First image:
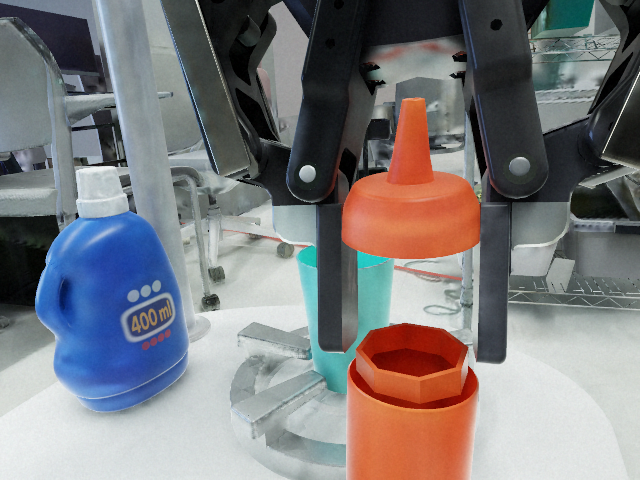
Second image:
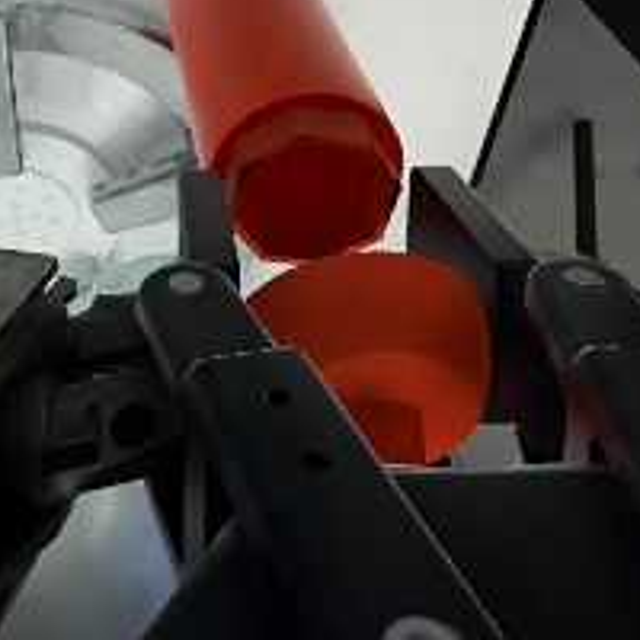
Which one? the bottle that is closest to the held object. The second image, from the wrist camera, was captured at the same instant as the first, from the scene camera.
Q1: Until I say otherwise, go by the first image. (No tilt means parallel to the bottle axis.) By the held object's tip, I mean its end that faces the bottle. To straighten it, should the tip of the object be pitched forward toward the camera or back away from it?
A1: The tip should be pitched forward toward the camera.
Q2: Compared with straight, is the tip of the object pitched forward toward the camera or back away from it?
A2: The tip is pitched back away from the camera.
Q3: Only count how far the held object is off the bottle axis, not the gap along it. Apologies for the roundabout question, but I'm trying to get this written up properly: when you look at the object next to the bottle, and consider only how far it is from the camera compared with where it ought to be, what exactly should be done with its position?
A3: Move it closer to the camera
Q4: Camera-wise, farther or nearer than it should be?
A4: Farther
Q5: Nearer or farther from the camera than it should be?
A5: farther
